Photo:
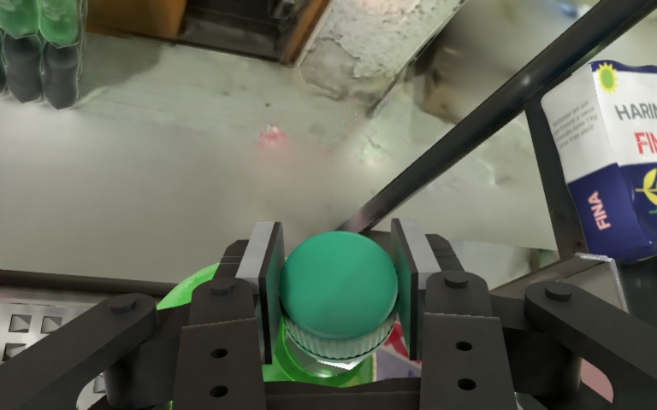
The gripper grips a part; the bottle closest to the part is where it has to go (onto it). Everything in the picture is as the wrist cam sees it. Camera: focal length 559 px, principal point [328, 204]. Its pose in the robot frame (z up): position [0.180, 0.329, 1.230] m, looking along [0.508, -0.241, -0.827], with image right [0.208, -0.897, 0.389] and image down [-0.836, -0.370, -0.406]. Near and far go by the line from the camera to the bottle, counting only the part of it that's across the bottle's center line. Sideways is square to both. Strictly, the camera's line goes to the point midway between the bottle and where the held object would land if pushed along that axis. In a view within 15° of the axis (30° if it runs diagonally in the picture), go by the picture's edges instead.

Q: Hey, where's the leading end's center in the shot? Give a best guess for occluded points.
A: [339, 306]
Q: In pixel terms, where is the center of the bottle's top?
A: [339, 324]
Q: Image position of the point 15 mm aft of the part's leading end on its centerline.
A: [338, 283]
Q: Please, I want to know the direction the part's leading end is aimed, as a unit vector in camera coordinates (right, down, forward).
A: [0.03, 0.53, 0.85]
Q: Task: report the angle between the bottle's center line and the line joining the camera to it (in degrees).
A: 27.6°
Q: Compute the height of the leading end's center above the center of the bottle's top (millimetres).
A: 12 mm
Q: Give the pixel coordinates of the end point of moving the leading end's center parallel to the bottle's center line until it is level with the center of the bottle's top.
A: [322, 316]
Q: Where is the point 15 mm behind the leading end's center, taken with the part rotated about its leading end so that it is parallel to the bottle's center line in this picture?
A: [363, 290]
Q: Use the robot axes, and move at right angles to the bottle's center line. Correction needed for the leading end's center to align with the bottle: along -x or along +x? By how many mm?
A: 0 mm
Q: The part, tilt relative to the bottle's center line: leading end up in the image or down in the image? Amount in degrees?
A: down, 18.1°
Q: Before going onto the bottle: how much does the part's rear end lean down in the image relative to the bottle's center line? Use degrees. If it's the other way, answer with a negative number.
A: -18.1
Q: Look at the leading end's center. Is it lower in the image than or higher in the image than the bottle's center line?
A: higher
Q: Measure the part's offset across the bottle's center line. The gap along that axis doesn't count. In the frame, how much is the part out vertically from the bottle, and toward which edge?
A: 5 mm, toward the top edge
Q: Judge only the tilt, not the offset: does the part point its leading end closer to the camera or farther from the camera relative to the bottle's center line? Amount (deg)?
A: farther, 17.8°
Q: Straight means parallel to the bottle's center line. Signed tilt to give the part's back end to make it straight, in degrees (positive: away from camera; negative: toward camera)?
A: +17.8°
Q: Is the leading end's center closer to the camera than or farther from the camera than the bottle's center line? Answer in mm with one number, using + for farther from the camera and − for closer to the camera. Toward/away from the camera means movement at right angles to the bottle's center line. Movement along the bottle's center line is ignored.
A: -4
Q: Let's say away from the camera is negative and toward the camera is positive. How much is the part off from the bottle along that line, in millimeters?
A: +4 mm
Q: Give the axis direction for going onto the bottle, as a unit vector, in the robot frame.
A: [0.00, 0.00, -1.00]
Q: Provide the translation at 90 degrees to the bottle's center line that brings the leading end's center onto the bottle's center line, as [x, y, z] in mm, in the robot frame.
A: [-0.5, -5.8, 0.0]
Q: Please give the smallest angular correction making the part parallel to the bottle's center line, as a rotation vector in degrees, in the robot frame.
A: [25, 0, 0]
